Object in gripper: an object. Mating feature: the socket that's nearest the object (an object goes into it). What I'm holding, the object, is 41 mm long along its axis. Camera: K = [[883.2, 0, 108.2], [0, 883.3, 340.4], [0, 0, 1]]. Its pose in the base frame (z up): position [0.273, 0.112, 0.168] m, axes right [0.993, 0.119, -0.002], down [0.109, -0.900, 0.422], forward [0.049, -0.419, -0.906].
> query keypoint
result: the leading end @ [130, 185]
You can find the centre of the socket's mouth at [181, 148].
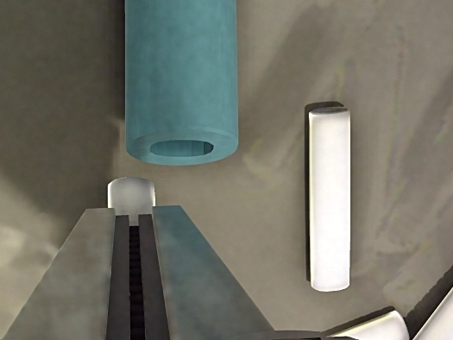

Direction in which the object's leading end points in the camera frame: [-0.03, -0.94, 0.35]
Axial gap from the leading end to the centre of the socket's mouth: 4.8 mm
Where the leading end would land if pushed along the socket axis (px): [130, 157]
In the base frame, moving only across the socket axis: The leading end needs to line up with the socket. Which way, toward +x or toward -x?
+x
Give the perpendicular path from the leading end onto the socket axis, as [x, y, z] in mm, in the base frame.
[7.9, 3.4, 4.0]
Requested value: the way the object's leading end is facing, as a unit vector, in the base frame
[-0.11, 0.69, -0.71]
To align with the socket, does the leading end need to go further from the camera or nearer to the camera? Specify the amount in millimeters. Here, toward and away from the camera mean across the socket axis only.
Nearer, 4.2 mm
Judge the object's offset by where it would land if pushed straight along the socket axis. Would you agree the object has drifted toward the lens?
No
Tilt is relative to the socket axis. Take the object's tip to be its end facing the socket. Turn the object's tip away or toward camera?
toward
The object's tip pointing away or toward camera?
away
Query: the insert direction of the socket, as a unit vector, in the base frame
[-0.10, 0.85, -0.52]
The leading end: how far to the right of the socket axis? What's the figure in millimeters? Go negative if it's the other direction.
-8.4
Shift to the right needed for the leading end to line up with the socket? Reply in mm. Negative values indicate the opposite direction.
8.4
